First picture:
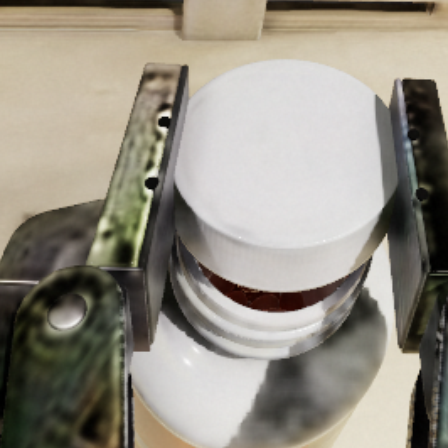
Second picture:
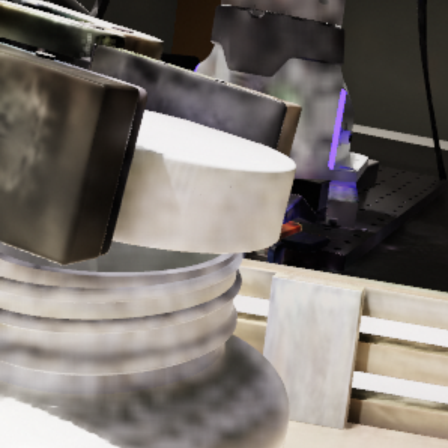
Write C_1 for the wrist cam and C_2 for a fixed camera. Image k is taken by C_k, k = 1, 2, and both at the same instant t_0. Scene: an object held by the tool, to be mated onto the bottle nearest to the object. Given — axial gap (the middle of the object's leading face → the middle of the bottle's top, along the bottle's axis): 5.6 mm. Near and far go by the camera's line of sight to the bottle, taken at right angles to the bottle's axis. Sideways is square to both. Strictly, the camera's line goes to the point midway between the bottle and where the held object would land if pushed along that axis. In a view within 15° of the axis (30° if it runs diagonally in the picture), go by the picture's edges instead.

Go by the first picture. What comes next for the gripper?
Swing the object's tail end 6° right and 6° closer to the camera, pivoting on its lower end. Move the object 3.6 mm closer to the camera. Then guide it straight on.
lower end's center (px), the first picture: [284, 183]
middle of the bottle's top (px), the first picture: [277, 218]
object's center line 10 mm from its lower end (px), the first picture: [288, 145]
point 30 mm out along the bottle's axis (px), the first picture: [304, 119]
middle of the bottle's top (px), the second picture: [118, 239]
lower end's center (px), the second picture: [141, 207]
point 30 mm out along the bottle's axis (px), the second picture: [135, 36]
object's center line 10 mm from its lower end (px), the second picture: [158, 141]
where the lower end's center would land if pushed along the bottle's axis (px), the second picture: [138, 244]
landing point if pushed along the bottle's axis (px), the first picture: [280, 200]

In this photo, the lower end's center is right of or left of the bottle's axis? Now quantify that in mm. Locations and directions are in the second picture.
2.7 mm right

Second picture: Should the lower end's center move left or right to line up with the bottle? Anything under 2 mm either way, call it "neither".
left
